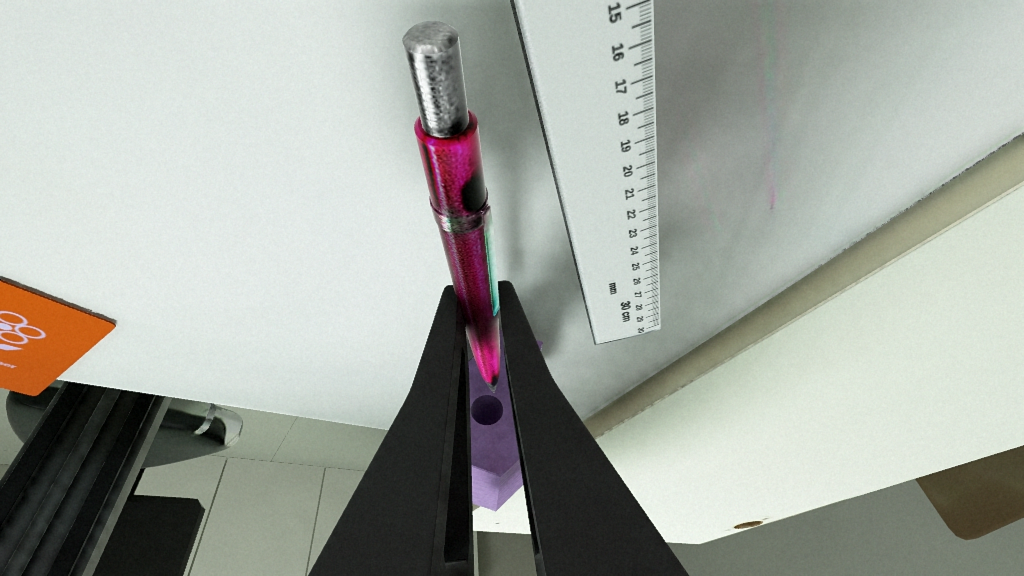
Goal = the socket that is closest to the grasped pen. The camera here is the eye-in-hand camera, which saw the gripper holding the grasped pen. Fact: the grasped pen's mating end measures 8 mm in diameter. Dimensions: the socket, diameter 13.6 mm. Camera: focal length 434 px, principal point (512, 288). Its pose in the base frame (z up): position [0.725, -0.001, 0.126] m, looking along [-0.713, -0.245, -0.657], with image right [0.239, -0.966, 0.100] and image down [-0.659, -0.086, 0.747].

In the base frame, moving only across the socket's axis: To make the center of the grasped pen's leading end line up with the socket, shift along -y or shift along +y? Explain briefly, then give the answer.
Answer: Move right ≈ -2.4 mm, along [0.18, -0.98, 0.12]
Move to the far side ≈ -4.7 mm, along [0.02, -0.12, -0.99]
y: -2.4 × -0.98 + -4.7 × -0.12 = 2.9 mm
Final answer: +y
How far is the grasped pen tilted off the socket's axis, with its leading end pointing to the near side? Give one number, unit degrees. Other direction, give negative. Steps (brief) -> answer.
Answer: If it were straight, the grasped pen would be seen about 28° from end-on
It's seen about 17° from end-on
Its tail end leans 28 - 17 = 11° to the near side, so its leading end points to the far side
Final answer: -11
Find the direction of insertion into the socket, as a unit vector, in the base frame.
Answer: [-0.98, -0.18, 0.00]
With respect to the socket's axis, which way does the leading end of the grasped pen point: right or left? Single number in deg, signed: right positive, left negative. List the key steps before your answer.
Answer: Leading end at (493, 391)
50 mm back along its center line: (485, 344)
If it were straight, that would be at (498, 317)
The difference has a component of 11.9 px left
At about 3.11 px/mm, that's 11.9 / 3.11 = 3.8 mm
Its tail end leans asin(3.8 / 50) = 4° that way, so its leading end points right
Final answer: 4
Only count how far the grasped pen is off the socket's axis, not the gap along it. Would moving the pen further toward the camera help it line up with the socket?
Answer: Yes
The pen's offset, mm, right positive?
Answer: 2.4 mm
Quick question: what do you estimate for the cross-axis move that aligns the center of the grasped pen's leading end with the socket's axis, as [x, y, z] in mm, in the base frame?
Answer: [-0.5, 2.9, 4.4]
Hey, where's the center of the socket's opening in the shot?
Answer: (486, 409)
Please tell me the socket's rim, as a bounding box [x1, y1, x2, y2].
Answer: [470, 395, 503, 425]
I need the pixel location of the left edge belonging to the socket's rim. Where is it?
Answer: (470, 408)
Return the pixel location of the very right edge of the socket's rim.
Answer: (503, 410)
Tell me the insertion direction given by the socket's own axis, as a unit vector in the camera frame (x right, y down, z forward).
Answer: [-0.06, 0.66, 0.74]
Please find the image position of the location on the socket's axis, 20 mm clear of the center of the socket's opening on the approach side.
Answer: (488, 386)
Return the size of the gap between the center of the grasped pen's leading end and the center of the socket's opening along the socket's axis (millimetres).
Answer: 7.1
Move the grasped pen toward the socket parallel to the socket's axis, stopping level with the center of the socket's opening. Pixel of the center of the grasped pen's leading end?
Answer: (493, 399)
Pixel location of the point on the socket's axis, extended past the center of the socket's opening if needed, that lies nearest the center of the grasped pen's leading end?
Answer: (487, 401)
